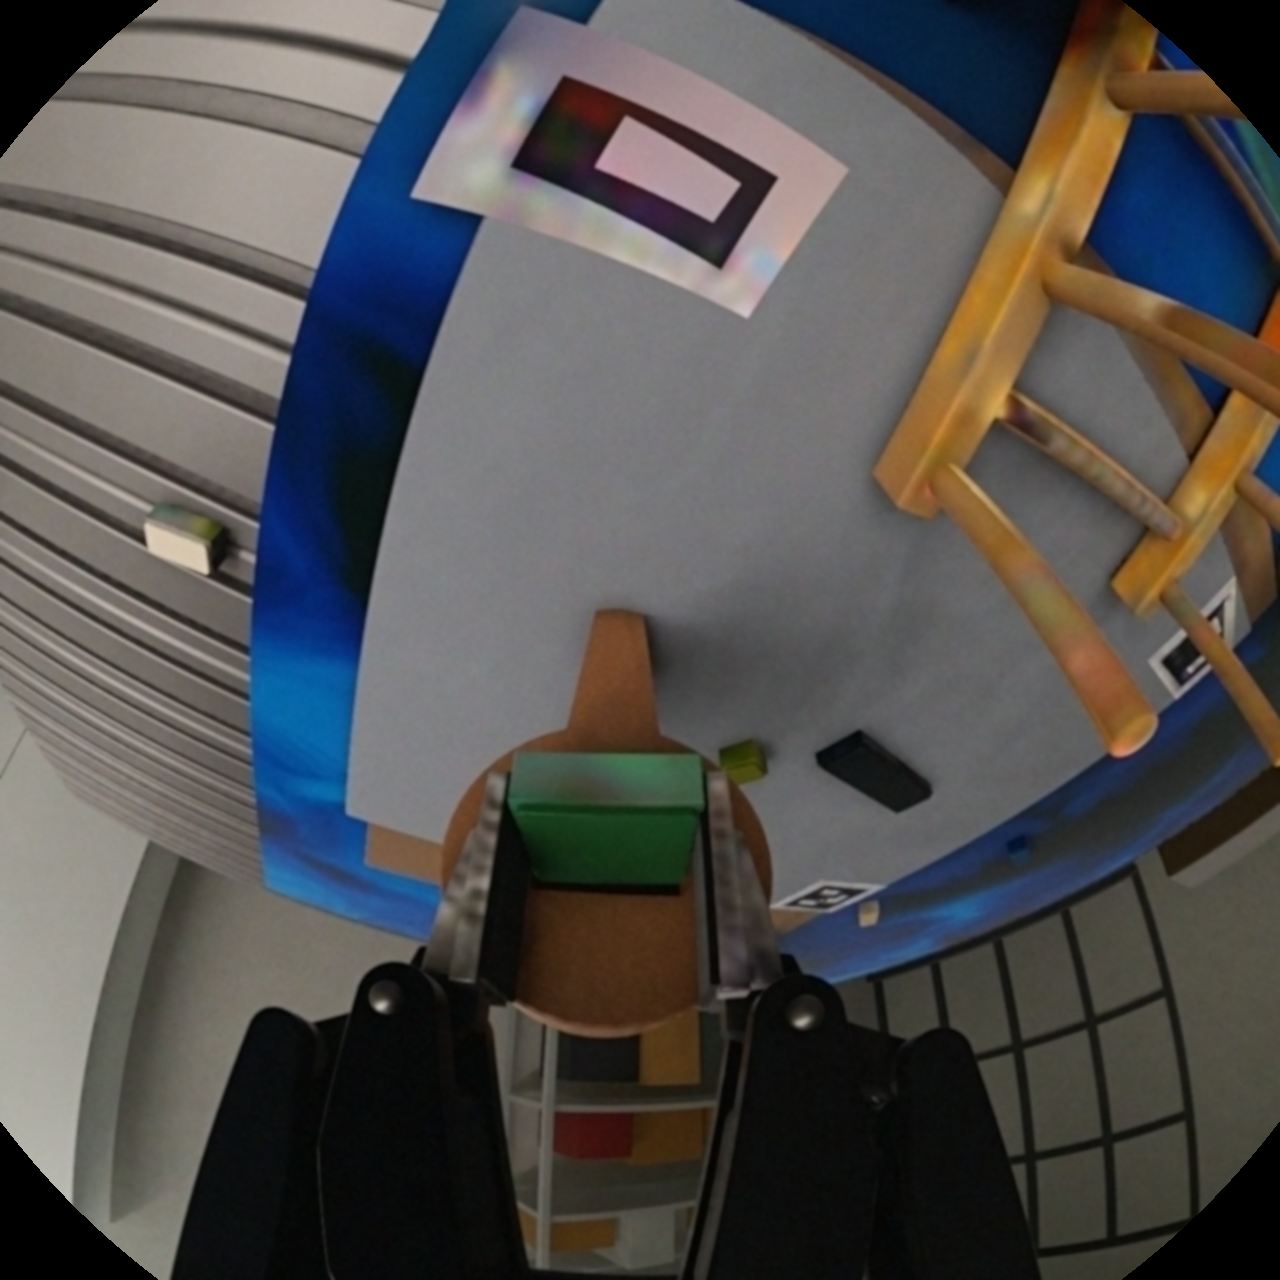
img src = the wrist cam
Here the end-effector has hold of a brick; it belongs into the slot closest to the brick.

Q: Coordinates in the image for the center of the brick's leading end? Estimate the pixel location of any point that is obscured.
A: (610, 861)
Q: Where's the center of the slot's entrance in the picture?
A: (607, 860)
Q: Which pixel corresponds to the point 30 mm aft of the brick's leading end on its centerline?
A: (606, 788)
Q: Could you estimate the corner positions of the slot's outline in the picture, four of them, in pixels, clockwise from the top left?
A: (529, 823), (688, 831), (690, 896), (521, 887)
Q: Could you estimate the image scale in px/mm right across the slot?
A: 4.6
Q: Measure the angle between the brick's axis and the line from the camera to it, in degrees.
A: 24 deg
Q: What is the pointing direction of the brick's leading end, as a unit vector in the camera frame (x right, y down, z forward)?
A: [-0.02, 0.73, 0.68]
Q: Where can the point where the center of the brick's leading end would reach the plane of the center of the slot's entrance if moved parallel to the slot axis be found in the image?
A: (610, 868)
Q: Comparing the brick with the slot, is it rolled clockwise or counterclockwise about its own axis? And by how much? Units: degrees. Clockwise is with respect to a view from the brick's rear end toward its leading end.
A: counterclockwise, 1 deg
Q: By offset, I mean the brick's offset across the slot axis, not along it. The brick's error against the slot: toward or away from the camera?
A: Toward
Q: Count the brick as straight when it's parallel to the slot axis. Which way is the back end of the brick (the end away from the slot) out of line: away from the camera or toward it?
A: Away from the camera
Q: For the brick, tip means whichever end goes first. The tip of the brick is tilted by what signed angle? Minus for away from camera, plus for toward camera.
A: +2°
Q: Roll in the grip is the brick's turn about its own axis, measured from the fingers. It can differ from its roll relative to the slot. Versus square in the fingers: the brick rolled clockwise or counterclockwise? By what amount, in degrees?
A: counterclockwise, 1 deg
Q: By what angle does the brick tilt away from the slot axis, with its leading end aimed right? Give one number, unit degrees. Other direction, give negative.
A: 4
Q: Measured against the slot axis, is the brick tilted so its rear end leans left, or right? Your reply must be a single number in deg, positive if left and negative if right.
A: 4
